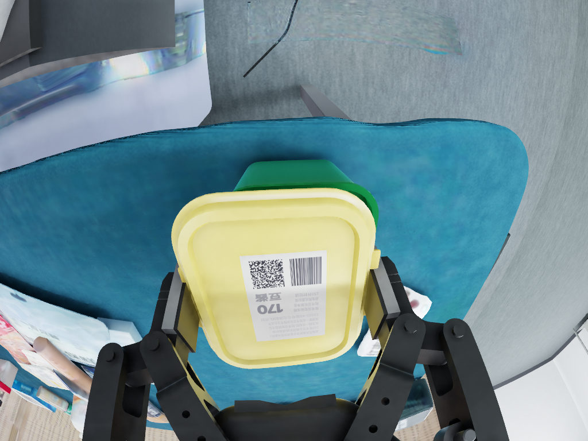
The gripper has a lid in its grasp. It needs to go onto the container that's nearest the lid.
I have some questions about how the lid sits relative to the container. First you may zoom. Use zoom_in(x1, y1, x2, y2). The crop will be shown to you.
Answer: zoom_in(80, 80, 430, 430)
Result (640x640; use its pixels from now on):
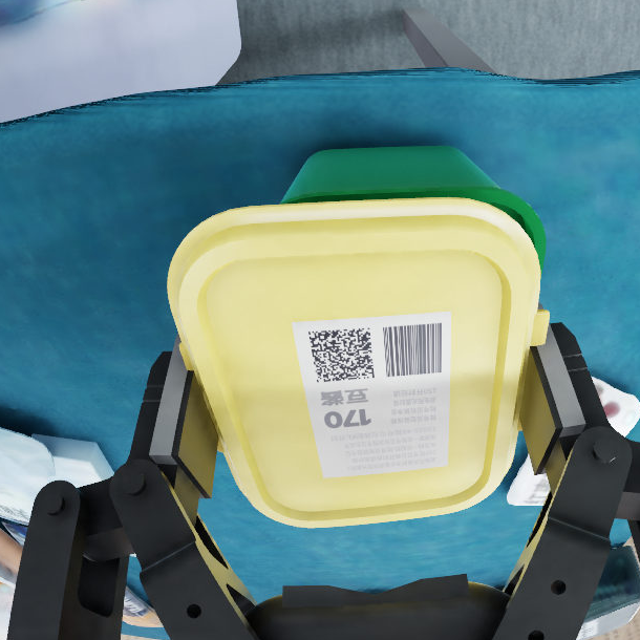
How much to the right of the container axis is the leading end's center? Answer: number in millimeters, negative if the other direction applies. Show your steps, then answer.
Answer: Leading end at x=366, y=398, container at x=403, y=344
Gap along the axis ≈ 23.7 mm
Pushed straight on, it lands at x=363, y=330
Its miss has a component of 38.6 px to the left
Scale that way ≈ 3.71 px/mm
Offset = 38.6 / 3.71 = 10.4 mm
Answer: -10.4
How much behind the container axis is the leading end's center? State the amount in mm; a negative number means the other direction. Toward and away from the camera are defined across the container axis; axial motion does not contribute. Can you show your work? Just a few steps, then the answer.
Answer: Leading end at x=366, y=398, container at x=403, y=344
Gap along the axis ≈ 23.7 mm
Pushed straight on, it lands at x=363, y=330
Its miss has a component of 17.6 px toward the viewer
Scale that way ≈ 2.67 px/mm
Offset = 17.6 / 2.67 = 6.6 mm
Answer: -6.6
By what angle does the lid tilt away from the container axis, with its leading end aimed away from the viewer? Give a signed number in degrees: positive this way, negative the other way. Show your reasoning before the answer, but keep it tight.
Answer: If it were straight, the lid would be seen about 51° from end-on
It's seen about 43° from end-on
Its back end leans 51 - 43 = 8° toward the viewer, so its leading end points away from the viewer
Answer: 8
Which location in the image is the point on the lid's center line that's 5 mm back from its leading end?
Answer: x=367, y=413
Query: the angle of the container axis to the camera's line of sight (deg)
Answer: 45
